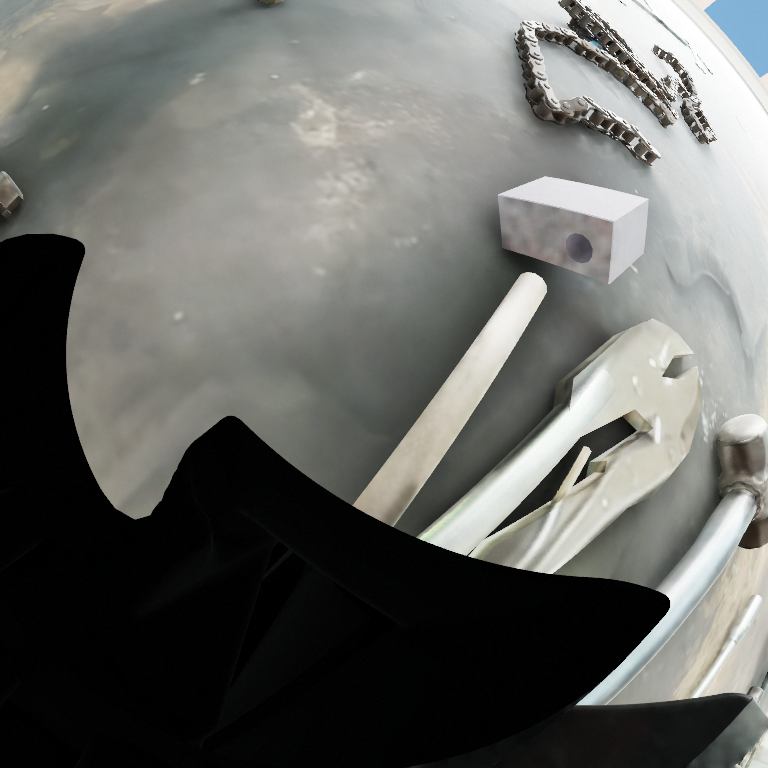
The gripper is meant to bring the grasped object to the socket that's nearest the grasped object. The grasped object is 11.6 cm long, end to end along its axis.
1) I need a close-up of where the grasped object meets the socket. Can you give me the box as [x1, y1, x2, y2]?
[430, 170, 620, 360]
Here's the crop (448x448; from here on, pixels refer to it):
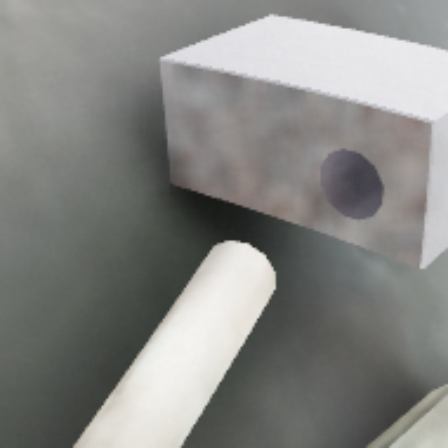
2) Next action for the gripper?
Tilt the grasped object's rear end 15° up in the image and 4° away from the camera, pivoting on its leading end. Shift the grasped object 1.1 mm up in the image and 4.1 mm toward the camera. Then push it straight in.
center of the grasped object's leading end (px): (244, 267)
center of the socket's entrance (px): (351, 184)
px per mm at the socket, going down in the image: 6.8
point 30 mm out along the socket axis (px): (238, 260)
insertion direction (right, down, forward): [0.78, -0.53, 0.33]
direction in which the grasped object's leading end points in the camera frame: [0.59, -0.71, 0.38]
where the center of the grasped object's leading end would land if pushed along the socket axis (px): (338, 203)
